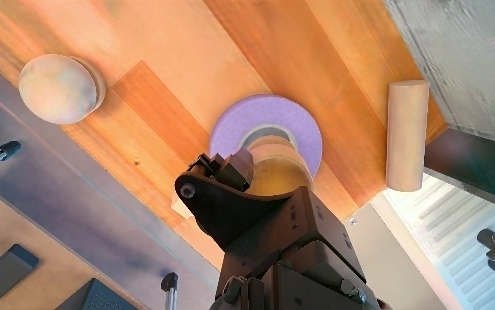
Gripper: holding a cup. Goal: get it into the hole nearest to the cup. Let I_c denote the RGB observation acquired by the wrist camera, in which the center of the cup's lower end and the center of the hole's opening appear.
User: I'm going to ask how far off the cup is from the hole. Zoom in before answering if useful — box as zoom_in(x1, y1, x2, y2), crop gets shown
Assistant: zoom_in(230, 110, 340, 220)
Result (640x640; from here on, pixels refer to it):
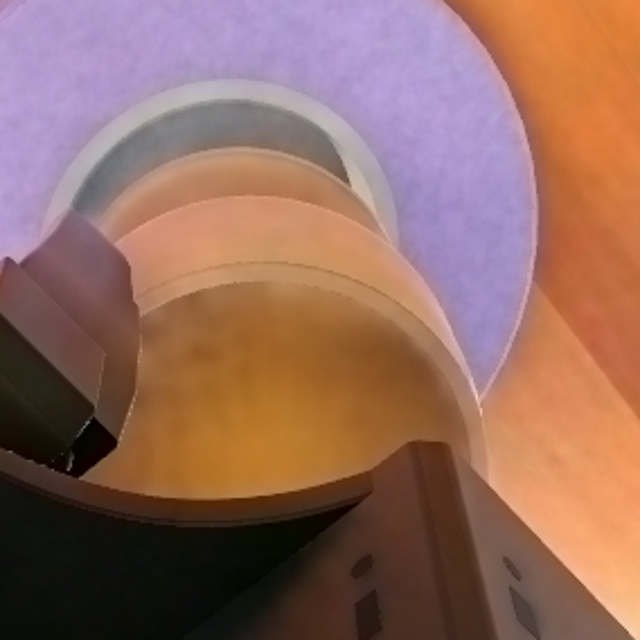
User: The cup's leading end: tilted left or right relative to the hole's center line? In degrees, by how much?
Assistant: right, 12°
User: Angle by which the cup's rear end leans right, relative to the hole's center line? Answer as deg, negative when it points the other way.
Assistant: -12
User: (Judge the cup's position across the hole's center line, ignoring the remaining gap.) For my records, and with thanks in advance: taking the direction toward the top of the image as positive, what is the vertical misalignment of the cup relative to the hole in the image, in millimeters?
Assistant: -2.9 mm
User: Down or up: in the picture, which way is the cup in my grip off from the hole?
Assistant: down
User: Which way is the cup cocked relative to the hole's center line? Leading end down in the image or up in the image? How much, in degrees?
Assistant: down, 1°
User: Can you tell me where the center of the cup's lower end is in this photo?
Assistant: (237, 307)
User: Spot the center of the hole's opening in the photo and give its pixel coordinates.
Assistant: (220, 260)
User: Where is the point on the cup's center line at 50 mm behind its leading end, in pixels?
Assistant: (256, 460)
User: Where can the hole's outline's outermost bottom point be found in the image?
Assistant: (217, 413)
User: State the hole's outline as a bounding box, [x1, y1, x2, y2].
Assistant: [58, 100, 379, 413]
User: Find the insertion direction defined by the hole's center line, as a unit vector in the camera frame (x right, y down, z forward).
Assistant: [-0.17, -0.31, 0.94]
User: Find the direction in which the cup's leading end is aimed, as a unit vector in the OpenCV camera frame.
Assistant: [0.03, -0.29, 0.96]
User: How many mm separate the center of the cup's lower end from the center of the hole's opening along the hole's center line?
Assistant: 10.6 mm
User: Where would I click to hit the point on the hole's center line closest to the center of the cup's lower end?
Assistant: (239, 286)
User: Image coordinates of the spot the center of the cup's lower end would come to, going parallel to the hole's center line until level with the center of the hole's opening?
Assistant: (218, 281)
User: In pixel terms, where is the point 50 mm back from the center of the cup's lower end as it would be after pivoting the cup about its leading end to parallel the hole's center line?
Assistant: (352, 467)
